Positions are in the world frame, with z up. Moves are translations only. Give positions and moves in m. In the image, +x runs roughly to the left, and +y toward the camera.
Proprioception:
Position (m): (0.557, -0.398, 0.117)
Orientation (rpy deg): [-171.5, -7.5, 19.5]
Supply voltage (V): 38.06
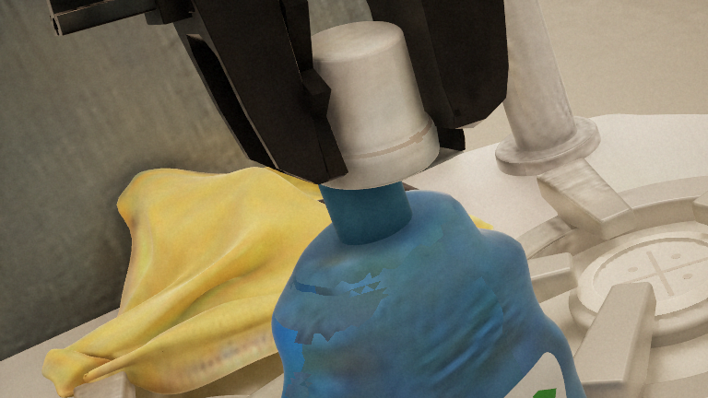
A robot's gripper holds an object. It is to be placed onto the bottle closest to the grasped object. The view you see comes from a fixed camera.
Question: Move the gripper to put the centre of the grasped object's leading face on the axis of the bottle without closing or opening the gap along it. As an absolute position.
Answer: (0.561, -0.405, 0.117)
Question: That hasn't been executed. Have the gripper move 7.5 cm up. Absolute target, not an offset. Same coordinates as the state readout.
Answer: (0.557, -0.398, 0.192)
